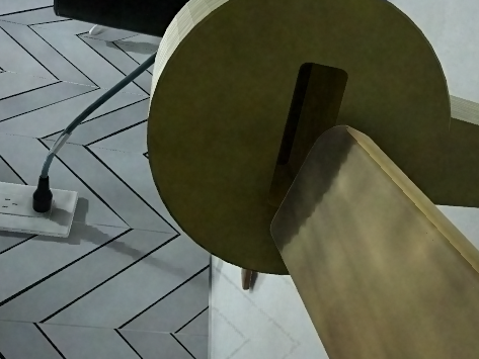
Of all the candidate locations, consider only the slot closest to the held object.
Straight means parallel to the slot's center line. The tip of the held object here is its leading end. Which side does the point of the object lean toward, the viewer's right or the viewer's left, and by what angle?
The viewer's left, 2°
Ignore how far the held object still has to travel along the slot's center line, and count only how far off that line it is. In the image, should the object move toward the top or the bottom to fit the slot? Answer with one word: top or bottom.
top
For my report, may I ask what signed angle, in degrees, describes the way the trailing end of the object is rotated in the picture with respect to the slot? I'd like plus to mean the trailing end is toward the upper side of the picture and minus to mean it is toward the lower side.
-3°
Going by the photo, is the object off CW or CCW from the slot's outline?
It's off 16° CW.
